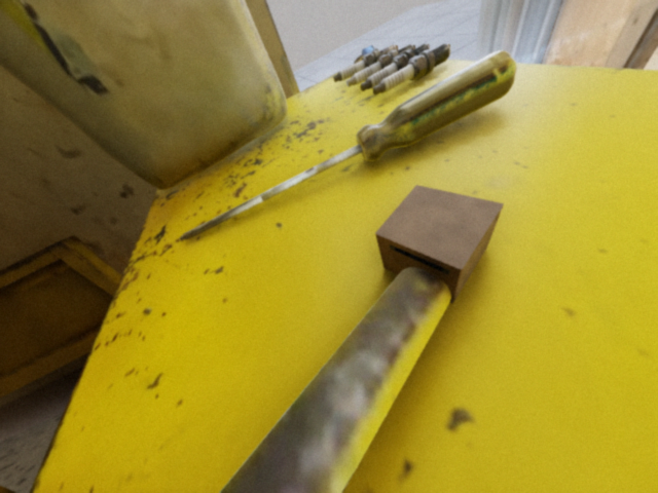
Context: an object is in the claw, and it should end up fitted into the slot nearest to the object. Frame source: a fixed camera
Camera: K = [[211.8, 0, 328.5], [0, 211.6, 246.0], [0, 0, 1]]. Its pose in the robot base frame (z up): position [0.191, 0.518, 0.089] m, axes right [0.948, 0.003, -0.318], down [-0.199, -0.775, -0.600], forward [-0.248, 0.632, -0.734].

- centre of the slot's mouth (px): (416,258)
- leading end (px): (431,275)
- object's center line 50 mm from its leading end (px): (336,409)
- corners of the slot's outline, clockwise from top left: (394,246), (442,267), (442,271), (394,250)
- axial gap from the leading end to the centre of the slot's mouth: 2.2 mm
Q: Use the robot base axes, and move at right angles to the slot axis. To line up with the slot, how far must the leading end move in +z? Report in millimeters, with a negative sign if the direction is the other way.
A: 2.9
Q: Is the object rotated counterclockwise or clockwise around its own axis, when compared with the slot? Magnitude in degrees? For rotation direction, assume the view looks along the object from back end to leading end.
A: clockwise, 11°
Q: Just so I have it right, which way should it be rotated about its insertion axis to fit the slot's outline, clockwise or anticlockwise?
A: Anticlockwise
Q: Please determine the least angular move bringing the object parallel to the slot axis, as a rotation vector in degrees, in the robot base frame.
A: [11, -10, -3]
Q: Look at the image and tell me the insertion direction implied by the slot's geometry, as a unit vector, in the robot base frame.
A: [0.68, 0.73, 0.00]
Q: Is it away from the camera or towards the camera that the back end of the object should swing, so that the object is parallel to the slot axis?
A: away
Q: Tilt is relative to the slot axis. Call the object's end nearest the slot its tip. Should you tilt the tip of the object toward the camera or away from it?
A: toward
